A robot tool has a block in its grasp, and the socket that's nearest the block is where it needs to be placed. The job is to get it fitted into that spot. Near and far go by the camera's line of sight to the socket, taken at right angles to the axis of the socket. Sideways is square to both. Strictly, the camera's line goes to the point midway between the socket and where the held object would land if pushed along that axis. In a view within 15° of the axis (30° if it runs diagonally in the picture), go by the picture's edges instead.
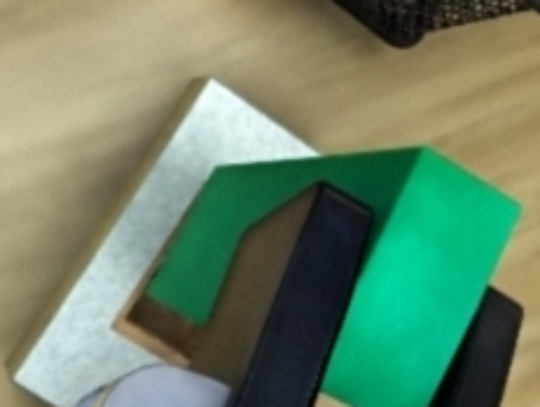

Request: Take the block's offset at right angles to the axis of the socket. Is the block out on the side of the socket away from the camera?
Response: No
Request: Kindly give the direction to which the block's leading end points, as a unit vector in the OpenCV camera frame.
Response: [-0.19, 0.12, 0.98]
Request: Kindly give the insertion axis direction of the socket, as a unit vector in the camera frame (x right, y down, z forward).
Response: [-0.20, 0.05, 0.98]
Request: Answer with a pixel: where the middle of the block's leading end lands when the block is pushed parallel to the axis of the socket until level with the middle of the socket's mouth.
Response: [195, 239]
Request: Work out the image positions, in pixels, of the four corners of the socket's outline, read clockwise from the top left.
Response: [204, 194], [269, 238], [189, 360], [123, 319]
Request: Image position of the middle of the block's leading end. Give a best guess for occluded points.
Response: [212, 246]
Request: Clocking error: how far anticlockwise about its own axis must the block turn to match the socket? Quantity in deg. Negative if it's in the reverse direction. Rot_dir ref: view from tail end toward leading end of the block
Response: -4
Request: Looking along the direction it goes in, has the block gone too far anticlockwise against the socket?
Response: Yes
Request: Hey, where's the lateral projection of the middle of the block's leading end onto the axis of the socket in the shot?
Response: [214, 288]
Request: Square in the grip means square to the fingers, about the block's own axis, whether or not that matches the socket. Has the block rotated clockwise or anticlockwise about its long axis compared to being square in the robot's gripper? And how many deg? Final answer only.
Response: Anticlockwise, 1 degree
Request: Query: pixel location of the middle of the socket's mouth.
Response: [197, 278]
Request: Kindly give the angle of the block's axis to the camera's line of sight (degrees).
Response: 15 degrees
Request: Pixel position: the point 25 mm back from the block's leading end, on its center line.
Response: [250, 254]
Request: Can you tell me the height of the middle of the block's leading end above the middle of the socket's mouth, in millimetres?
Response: 13.1 mm
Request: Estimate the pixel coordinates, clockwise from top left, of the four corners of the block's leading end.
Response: [215, 164], [278, 200], [209, 328], [144, 293]
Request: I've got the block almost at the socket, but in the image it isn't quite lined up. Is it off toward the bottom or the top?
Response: top
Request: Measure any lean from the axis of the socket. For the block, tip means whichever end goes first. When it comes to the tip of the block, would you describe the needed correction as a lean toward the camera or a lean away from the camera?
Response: Toward
